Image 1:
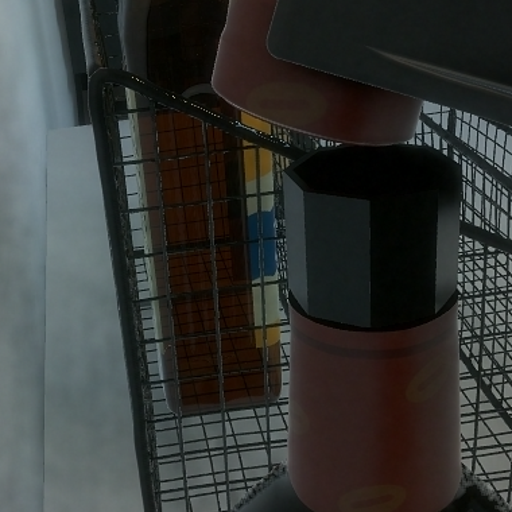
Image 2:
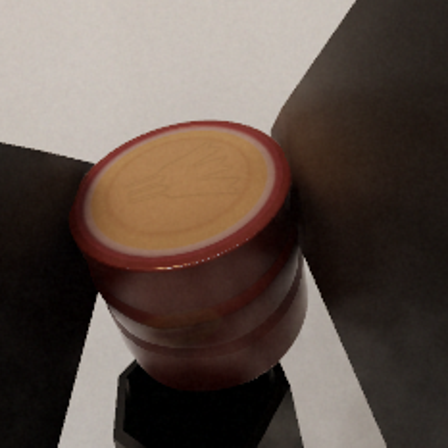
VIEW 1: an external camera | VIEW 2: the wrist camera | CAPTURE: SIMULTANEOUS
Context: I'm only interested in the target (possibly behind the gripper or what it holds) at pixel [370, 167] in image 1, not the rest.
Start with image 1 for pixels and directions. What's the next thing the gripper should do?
Swing the held part's rear end 18.0° left and 3.6° toward the camera, pivoting on its bottom. Move the held part 9.2 mm right and 2.2 mm toward the camera. Then guide it straight on.
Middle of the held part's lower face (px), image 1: [309, 115]
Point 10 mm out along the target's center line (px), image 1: [370, 103]
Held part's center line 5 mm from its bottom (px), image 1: [318, 84]
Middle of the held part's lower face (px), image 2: [210, 291]
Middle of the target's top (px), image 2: [197, 380]
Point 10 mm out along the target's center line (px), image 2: [182, 320]
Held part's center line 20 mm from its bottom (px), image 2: [183, 201]
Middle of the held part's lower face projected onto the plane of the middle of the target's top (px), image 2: [221, 334]
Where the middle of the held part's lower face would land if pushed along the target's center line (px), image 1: [310, 165]
